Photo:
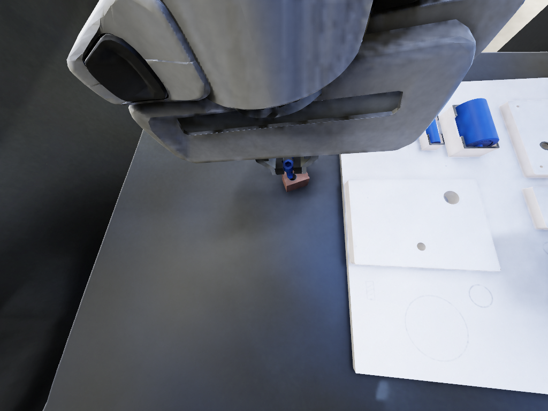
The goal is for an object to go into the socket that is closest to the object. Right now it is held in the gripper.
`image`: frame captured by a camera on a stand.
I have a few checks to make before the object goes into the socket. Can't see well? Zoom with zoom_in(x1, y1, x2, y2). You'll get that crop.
zoom_in(270, 120, 370, 220)
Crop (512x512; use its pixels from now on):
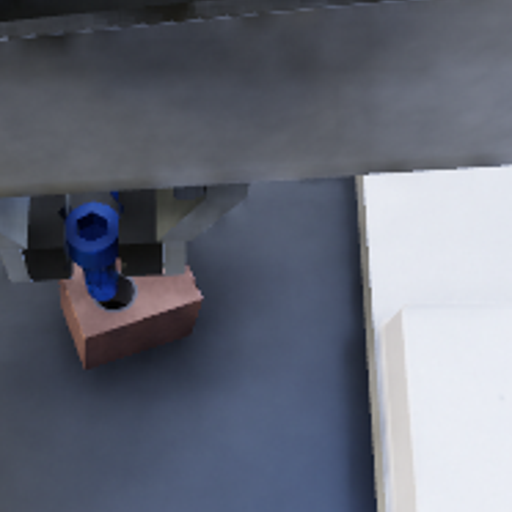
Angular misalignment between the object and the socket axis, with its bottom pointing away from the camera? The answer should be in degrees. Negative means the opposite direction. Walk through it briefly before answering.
If it were straight, the object would be seen about 24° from end-on
It's seen about 29° from end-on
Its tail end leans 29 - 24 = 5° away from the camera, so its bottom points toward the camera
Final answer: -5
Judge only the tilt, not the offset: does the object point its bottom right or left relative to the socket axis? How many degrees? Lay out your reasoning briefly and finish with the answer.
Bottom at (103, 287)
20 mm back along its center line: (97, 245)
If it were straight, that would be at (104, 251)
The difference has a component of 7.6 px left
At about 4.35 px/mm, that's 7.6 / 4.35 = 1.7 mm
Its tail end leans asin(1.7 / 20) = 5° that way, so its bottom points right
Final answer: 5° right
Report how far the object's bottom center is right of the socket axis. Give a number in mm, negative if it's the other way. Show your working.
Bottom at (103, 287), socket at (114, 291)
Gap along the axis ≈ 2.3 mm
Pushed straight in, it lands at (103, 291)
Its miss has a component of 11.5 px left
Scale that way ≈ 3.92 px/mm
Offset = 11.5 / 3.92 = 2.9 mm
Final answer: -2.9
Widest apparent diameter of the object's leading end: 33 px
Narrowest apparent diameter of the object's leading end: 29 px
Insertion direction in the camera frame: [0.08, 0.24, 0.97]
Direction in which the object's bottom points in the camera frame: [0.17, 0.31, 0.93]
